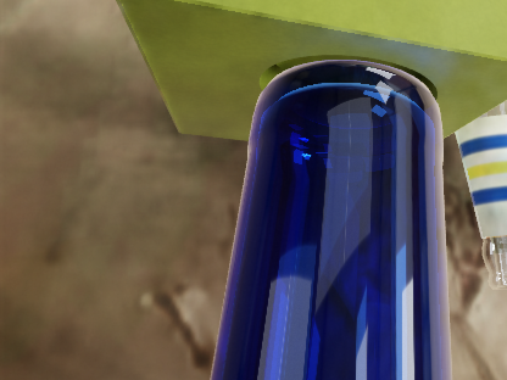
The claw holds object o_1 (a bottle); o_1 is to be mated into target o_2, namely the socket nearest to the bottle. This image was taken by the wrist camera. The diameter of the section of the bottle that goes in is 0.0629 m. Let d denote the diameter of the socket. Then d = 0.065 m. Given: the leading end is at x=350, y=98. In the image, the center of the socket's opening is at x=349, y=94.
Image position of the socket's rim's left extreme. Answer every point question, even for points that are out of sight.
x=260, y=87
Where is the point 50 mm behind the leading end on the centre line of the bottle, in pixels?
x=341, y=248
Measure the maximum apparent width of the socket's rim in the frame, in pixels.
178 px
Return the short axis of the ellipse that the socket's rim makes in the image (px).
65 px
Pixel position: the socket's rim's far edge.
x=347, y=120
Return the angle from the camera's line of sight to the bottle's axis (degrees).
63 deg
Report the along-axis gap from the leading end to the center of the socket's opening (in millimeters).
5.0 mm
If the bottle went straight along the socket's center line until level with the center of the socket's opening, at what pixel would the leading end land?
x=351, y=85
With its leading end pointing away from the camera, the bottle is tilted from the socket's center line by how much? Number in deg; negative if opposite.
7
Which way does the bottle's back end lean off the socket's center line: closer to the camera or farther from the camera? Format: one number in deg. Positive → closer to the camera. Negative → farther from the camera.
7
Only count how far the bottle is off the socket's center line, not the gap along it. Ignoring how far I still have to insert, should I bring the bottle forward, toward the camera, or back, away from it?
I should bring it back.
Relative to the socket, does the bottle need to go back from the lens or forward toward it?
Back from the lens, 8.4 mm.
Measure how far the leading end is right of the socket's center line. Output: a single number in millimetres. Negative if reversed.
0.6
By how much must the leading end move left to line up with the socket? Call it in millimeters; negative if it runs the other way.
0.6
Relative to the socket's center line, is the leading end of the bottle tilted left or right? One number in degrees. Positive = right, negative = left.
-1
